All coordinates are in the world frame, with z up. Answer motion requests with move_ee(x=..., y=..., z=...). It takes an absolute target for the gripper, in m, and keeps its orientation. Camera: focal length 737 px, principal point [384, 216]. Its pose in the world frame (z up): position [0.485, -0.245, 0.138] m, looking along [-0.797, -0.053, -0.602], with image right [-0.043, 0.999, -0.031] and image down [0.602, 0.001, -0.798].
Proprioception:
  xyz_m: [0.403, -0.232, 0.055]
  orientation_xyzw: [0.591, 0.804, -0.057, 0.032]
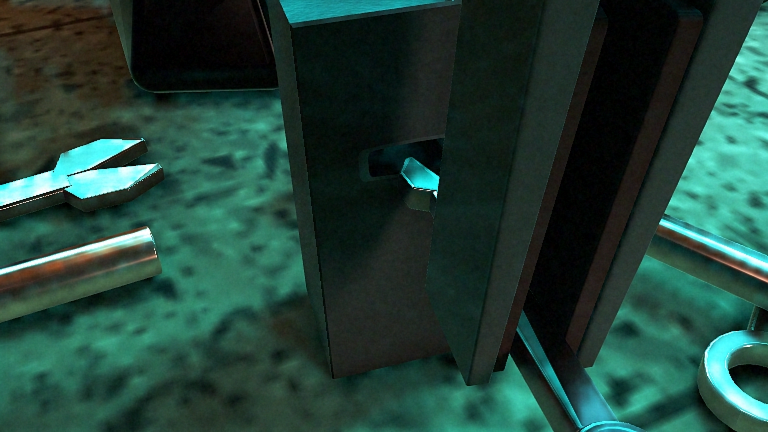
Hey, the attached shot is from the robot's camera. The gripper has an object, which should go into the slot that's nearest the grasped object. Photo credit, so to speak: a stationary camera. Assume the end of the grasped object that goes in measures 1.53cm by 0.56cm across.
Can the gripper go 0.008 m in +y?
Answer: move_ee(x=0.403, y=-0.224, z=0.055)
